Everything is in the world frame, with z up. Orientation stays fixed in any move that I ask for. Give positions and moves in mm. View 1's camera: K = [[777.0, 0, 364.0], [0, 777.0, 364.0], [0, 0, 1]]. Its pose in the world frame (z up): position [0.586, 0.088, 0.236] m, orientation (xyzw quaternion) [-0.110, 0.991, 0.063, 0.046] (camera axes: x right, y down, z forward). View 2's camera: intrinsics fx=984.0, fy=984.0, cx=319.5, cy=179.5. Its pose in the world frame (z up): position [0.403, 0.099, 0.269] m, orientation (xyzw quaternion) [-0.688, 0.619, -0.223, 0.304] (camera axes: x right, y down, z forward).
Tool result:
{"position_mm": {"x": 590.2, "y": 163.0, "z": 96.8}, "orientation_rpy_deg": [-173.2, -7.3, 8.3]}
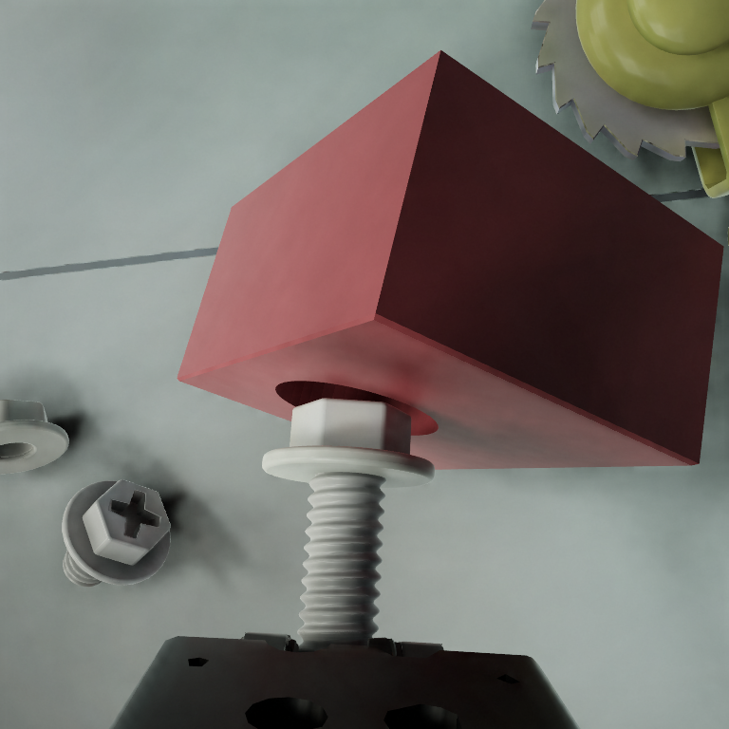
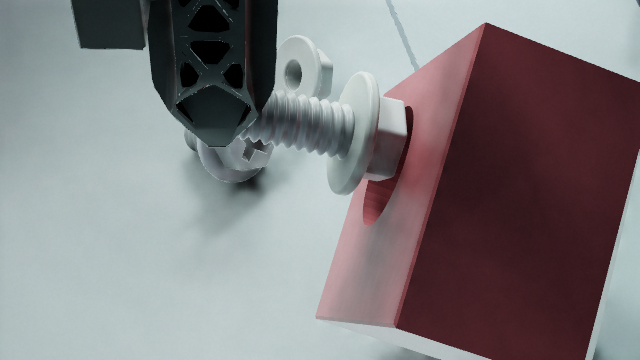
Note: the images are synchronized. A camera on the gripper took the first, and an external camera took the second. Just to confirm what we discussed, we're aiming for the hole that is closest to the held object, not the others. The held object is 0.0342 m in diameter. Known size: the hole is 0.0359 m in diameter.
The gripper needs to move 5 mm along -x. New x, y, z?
{"x": 585.2, "y": 163.0, "z": 96.8}

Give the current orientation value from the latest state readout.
[-173.2, -7.3, 8.3]

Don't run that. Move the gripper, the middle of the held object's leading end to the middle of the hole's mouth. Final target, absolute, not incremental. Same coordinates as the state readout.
{"x": 590.1, "y": 164.8, "z": 87.7}
